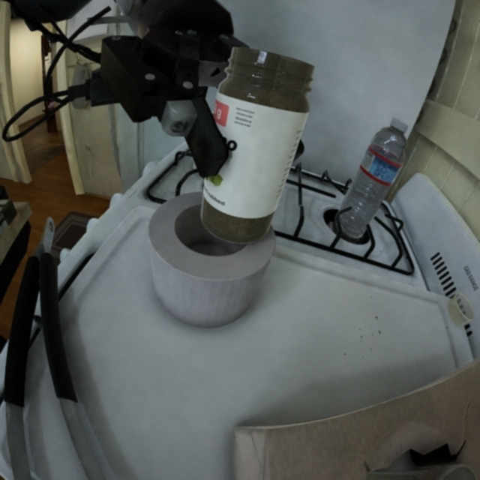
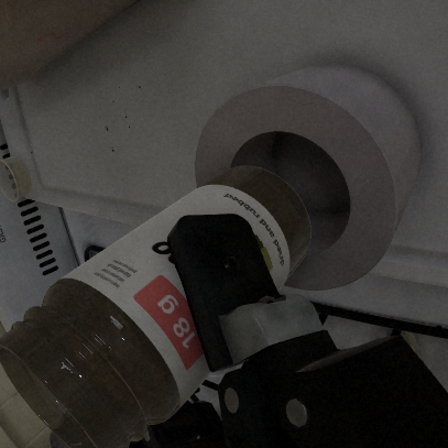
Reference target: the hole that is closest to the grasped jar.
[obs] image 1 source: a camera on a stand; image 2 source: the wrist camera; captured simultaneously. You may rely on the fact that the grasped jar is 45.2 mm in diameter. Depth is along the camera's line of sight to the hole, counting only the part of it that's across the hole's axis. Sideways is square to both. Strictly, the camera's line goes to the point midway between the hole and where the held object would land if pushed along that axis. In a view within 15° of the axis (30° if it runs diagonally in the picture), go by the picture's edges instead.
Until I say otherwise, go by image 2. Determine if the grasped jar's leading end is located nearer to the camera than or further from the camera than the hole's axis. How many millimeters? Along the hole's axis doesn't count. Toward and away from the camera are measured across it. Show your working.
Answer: Image 2: leading end at (258, 219), hole at (285, 196)
Image 1: leading end at (235, 220), hole at (213, 226)
Let g be the gap along the axis, d the offset away from image 2's camera, and s the offset downward in image 2
s ≈ -0.6 mm
In image 2 it looks 13.3 mm out along the axis: 0.58 g + 0.81 d = 13.3
In image 1 it looks 13.3 mm across the axis (right is positive): 0.85 d - 0.53 s = 13.3
Solving: g = 1.6 mm, d = 15.3 mm
So: Further, 15.3 mm
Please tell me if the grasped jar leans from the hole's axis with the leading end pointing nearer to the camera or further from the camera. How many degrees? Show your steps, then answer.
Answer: If it were straight, the grasped jar would be seen about 41° from end-on
It's seen about 40° from end-on
Its tail end leans 41 - 40 = 1° nearer to the camera, so its leading end points further from the camera
So: Further, 1°
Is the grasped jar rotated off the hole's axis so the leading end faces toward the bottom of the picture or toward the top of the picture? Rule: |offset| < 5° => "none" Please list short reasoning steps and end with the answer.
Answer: Leading end at (258, 219)
50 mm back along its center line: (176, 293)
If it were straight, that would be at (176, 292)
The difference has a component of 1.1 px toward the bottom of the picture
At about 3.39 px/mm, that's 1.1 / 3.39 = 0.3 mm
Its tail end leans asin(0.3 / 50) = 0° that way
So: none
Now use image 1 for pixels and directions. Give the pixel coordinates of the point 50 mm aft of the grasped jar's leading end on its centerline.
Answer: (251, 149)
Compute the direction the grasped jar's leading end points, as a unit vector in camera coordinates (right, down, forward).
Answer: [-0.19, 0.71, 0.68]
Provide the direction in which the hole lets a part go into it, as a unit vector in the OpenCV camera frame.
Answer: [-0.19, 0.71, 0.68]
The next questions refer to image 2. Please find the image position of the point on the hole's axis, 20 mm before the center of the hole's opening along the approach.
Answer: (258, 221)
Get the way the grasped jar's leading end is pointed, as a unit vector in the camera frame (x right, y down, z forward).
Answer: [0.53, -0.40, 0.75]
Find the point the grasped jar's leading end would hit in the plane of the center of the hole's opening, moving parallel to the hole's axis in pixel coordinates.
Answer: (260, 217)
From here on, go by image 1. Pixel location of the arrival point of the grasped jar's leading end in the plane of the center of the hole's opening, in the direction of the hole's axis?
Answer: (234, 222)
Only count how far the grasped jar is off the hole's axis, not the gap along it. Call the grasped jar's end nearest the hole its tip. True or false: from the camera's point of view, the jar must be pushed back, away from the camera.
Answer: False
